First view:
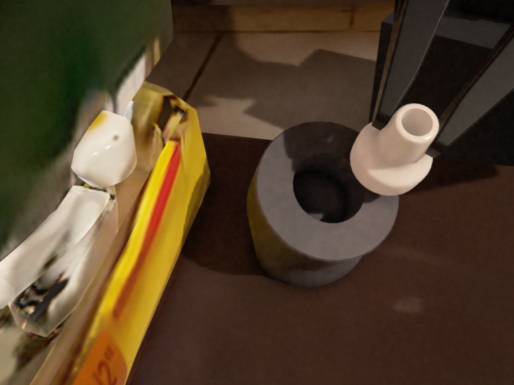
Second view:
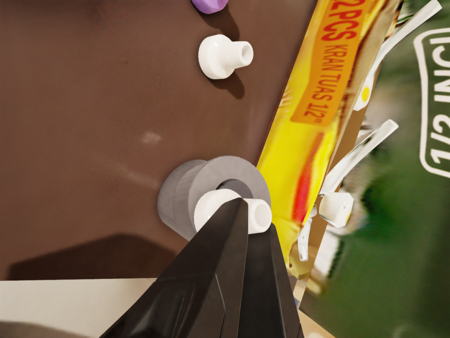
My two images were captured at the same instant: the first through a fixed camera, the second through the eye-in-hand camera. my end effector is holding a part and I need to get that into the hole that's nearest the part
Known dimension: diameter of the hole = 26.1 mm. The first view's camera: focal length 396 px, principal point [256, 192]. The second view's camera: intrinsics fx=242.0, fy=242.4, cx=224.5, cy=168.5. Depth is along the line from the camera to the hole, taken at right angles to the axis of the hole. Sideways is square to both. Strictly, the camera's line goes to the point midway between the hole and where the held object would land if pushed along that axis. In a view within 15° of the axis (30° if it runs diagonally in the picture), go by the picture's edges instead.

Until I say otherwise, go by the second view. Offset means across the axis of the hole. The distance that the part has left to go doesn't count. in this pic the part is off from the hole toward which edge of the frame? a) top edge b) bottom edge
b

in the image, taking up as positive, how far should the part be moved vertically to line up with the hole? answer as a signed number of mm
+6.6 mm

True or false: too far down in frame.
True

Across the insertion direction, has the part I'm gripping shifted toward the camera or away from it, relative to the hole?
It has shifted toward the camera.

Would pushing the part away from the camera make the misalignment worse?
No

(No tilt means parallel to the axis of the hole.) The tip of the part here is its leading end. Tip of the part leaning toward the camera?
Yes
